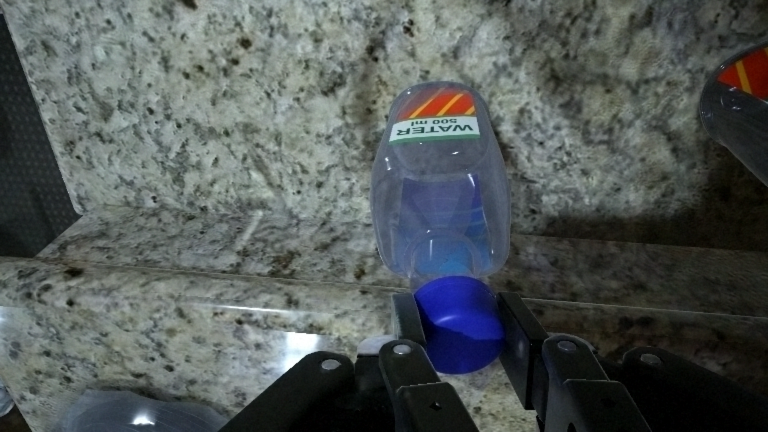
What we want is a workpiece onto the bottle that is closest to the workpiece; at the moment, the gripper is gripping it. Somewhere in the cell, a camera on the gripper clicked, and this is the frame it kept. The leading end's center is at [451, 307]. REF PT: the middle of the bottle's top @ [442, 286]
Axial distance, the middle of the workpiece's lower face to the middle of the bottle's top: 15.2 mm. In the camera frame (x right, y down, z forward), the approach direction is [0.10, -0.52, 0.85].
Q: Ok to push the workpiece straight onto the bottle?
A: No. Tilt the workpiece's back end 7 degrees left and 3 degrees toward the camera, pivoting on its leading end. Shift the workpiece 3.2 mm left and 2.8 mm away from the camera. Then push it straight on.
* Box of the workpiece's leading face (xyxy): [408, 274, 496, 338]
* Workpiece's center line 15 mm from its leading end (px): [458, 341]
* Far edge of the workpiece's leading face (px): [452, 338]
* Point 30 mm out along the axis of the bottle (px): [443, 345]
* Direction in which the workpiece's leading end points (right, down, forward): [-0.03, -0.56, 0.83]
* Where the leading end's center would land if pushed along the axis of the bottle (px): [451, 280]
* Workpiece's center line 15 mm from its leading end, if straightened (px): [453, 339]
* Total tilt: 8 degrees
